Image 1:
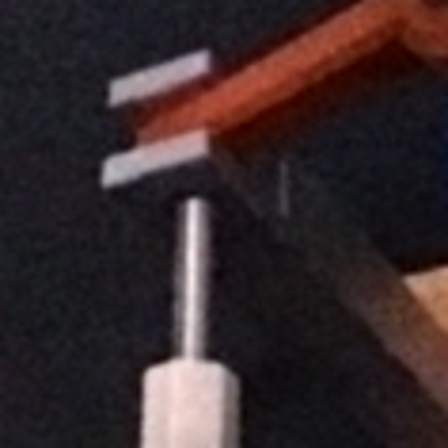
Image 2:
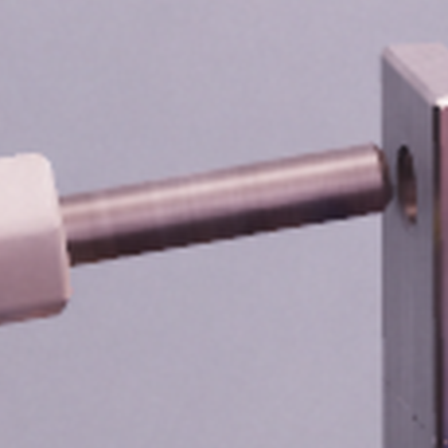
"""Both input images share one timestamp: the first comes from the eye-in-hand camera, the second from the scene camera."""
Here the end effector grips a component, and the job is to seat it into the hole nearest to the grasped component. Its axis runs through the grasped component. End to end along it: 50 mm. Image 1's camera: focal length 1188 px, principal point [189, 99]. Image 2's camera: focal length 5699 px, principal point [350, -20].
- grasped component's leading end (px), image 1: [196, 203]
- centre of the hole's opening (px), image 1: [183, 201]
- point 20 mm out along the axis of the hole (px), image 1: [178, 310]
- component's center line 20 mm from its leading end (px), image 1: [193, 321]
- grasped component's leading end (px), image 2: [387, 175]
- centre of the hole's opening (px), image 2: [408, 188]
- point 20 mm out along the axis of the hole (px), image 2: [177, 204]
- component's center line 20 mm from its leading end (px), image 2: [153, 216]
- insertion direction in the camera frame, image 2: [0.98, -0.06, 0.21]
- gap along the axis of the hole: 2.8 mm
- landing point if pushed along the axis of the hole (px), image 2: [419, 173]
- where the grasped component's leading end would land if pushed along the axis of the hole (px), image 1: [197, 188]
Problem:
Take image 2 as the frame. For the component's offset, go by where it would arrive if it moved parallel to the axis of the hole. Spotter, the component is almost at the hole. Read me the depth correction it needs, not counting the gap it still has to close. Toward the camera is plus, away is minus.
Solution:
-4.6 mm
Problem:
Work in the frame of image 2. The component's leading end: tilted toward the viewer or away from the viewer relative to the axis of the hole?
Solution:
toward
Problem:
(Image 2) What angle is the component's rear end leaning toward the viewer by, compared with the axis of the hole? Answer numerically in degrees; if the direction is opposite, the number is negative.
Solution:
-5
